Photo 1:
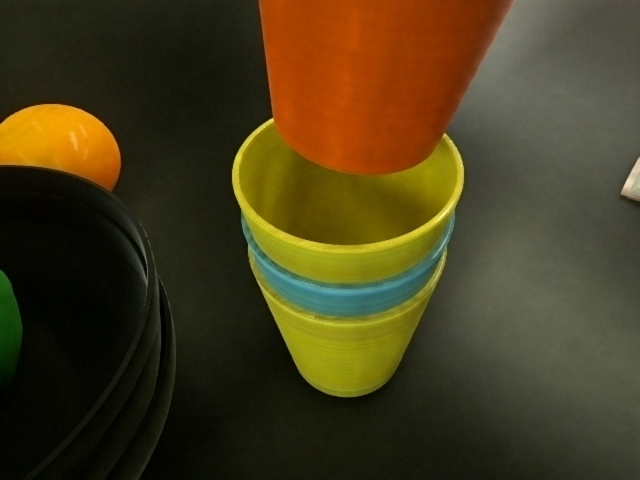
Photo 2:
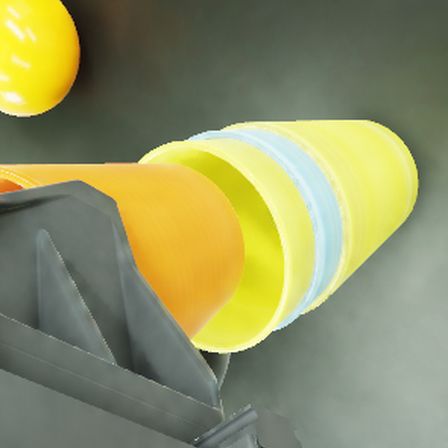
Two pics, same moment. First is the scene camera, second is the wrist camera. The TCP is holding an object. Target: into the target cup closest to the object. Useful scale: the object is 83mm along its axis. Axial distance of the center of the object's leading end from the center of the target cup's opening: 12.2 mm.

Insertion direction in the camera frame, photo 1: [0.04, 0.67, 0.74]
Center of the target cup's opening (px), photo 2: (195, 250)
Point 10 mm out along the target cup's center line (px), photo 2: (177, 257)
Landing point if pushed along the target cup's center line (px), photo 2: (198, 232)
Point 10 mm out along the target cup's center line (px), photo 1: (346, 140)
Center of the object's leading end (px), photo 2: (175, 242)
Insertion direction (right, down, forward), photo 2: [0.70, -0.26, 0.66]
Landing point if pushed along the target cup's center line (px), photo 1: (355, 152)
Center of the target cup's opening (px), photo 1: (346, 164)
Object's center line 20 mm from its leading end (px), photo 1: (366, 68)

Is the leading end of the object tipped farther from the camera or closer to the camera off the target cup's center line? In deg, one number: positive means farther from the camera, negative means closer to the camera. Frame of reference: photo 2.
8

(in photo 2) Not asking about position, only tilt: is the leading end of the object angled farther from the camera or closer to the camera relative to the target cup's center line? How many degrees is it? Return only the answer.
8 degrees farther

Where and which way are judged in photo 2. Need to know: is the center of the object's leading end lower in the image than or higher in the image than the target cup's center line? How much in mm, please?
5 mm higher

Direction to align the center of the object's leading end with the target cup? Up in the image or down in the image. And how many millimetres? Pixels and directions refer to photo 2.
5 mm down

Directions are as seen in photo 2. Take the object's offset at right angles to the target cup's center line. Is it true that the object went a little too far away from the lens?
No

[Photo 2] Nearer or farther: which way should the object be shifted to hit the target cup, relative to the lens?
Farther
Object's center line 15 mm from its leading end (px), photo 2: (150, 252)
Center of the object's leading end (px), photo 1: (356, 123)
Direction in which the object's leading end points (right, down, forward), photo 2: [0.61, -0.23, 0.76]
